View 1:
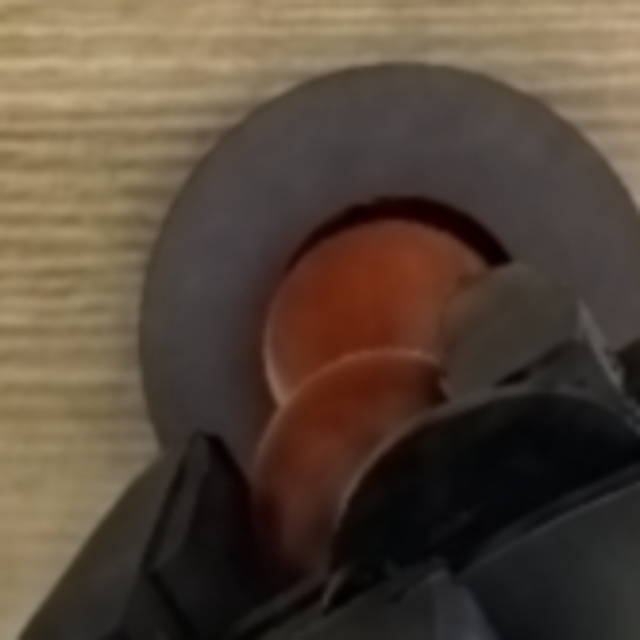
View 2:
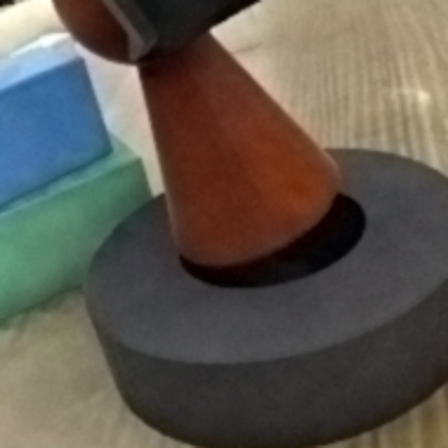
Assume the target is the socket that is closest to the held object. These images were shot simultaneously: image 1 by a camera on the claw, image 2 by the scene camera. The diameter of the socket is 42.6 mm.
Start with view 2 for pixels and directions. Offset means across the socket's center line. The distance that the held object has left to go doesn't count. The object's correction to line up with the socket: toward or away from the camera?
Toward
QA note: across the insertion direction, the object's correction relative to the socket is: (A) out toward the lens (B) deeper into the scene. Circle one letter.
A
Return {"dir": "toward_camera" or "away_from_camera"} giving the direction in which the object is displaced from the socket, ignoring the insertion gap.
{"dir": "away_from_camera"}
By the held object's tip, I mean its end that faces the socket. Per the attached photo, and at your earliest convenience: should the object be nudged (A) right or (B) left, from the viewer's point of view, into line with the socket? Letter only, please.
A
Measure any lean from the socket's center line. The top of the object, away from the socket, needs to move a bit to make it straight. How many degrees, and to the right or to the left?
13° to the right
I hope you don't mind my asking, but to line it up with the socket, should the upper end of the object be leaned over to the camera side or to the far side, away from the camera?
Far side
